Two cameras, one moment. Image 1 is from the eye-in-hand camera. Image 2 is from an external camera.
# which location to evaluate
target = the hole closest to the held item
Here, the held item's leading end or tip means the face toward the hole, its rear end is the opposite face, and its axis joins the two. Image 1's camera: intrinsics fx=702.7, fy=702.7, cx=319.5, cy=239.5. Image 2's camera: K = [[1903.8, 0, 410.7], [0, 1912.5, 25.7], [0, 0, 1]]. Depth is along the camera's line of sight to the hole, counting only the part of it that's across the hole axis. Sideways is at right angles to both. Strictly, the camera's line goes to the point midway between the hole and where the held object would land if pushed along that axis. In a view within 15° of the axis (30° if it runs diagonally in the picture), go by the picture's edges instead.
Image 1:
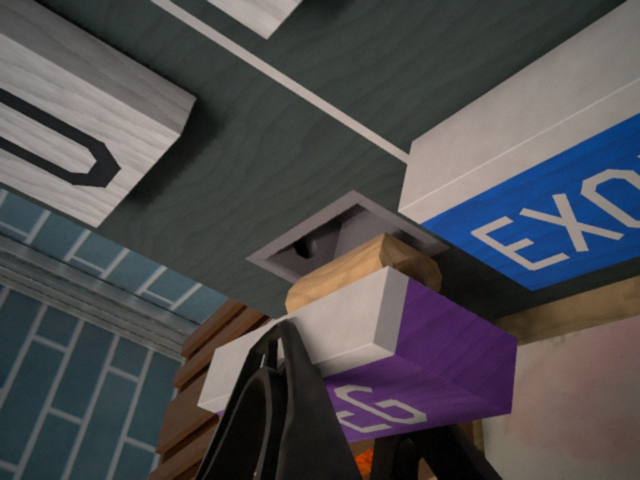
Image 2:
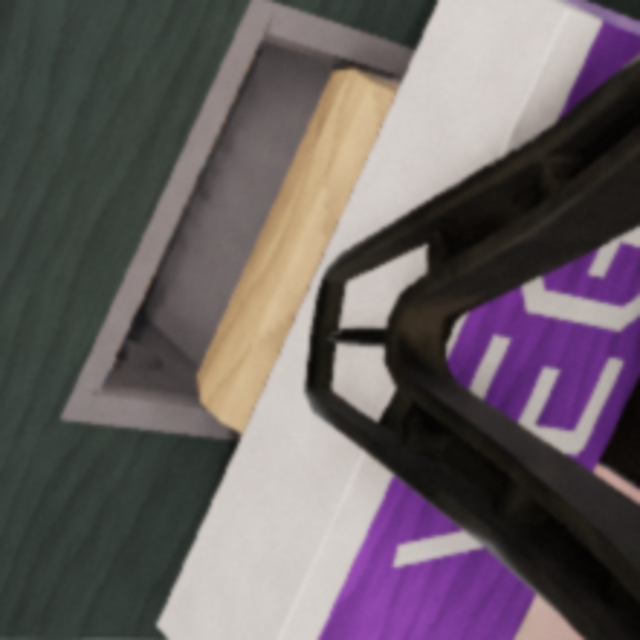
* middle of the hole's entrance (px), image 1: [339, 253]
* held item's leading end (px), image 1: [363, 270]
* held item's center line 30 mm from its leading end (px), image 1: [337, 384]
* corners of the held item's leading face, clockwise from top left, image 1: [296, 278], [385, 229], [439, 261], [345, 303]
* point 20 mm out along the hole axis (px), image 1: [321, 326]
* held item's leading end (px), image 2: [313, 235]
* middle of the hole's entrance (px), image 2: [252, 231]
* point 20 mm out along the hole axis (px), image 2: [358, 317]
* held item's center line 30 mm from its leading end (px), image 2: [482, 363]
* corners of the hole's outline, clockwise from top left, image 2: [264, 38], [395, 80], [242, 408], [103, 390]
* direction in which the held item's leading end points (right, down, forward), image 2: [-0.60, -0.35, 0.72]
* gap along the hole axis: 0.002 m
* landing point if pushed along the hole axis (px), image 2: [302, 226]
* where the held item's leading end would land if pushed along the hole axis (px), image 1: [364, 262]
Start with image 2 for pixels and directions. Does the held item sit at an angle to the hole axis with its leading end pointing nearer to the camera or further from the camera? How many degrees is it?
further, 1°
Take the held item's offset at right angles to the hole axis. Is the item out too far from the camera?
Yes
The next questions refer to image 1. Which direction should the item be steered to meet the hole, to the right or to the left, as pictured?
It should be steered to the left.
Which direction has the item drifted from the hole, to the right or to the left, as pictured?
It has drifted to the right.
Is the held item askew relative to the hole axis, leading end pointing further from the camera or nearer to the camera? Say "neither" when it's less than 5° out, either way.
neither
